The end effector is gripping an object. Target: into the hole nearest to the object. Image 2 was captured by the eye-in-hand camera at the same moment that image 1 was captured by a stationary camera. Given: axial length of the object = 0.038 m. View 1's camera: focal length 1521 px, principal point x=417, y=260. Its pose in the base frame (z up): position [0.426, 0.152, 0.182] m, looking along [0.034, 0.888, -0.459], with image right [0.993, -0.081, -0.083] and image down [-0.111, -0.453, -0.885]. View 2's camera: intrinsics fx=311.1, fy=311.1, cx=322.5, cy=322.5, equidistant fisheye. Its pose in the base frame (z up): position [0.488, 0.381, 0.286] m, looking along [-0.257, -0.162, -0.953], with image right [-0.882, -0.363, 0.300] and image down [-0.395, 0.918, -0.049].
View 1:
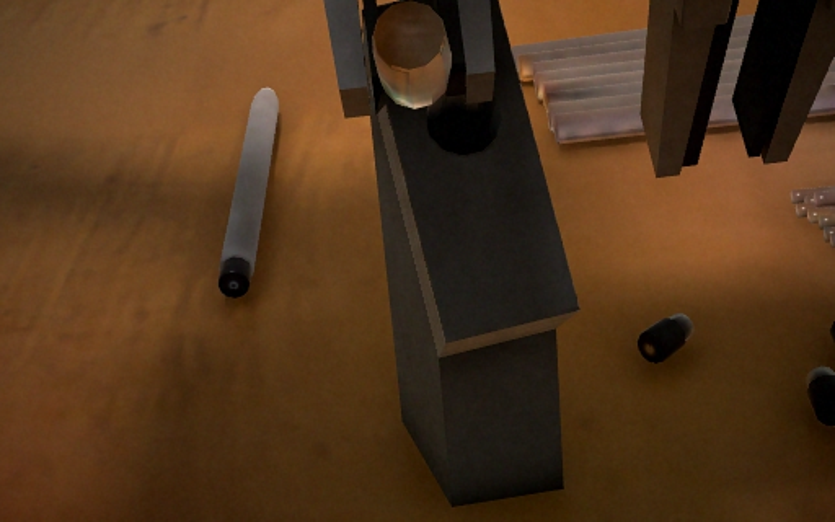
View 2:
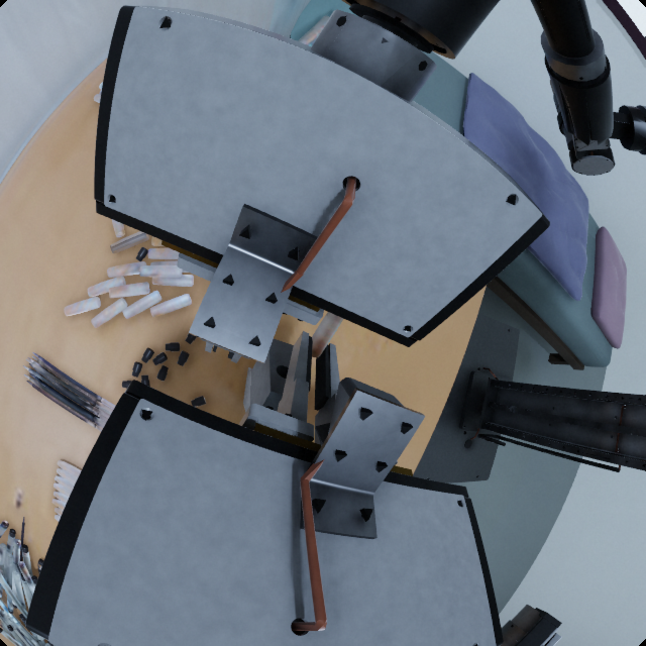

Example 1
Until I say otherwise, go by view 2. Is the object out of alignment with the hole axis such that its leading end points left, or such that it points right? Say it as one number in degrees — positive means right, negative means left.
-1
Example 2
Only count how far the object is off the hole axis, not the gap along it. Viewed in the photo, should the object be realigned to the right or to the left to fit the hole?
Left
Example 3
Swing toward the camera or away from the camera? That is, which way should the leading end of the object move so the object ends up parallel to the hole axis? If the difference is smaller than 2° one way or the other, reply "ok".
Away
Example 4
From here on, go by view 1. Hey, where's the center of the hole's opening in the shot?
x=463, y=117
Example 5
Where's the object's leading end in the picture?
x=415, y=75
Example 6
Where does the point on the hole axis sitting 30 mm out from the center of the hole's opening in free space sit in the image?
x=473, y=72
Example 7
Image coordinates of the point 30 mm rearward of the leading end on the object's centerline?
x=410, y=45
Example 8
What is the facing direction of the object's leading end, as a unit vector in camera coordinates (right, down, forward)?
[0.02, 0.01, 1.00]
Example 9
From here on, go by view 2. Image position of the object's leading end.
x=311, y=353
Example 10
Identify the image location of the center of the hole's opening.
x=284, y=372
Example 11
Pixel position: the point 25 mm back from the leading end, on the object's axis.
x=332, y=320
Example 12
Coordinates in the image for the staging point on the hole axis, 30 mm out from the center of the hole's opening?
x=305, y=337
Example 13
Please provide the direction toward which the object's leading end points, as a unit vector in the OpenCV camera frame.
[-0.51, 0.81, 0.29]
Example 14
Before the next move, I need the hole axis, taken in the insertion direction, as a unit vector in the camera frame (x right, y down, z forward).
[-0.47, 0.78, 0.41]
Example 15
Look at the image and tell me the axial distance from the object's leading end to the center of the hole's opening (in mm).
22.5 mm
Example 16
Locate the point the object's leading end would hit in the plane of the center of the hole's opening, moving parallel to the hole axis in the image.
x=296, y=378
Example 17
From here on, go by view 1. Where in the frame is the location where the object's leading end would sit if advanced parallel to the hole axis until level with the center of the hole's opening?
x=412, y=109
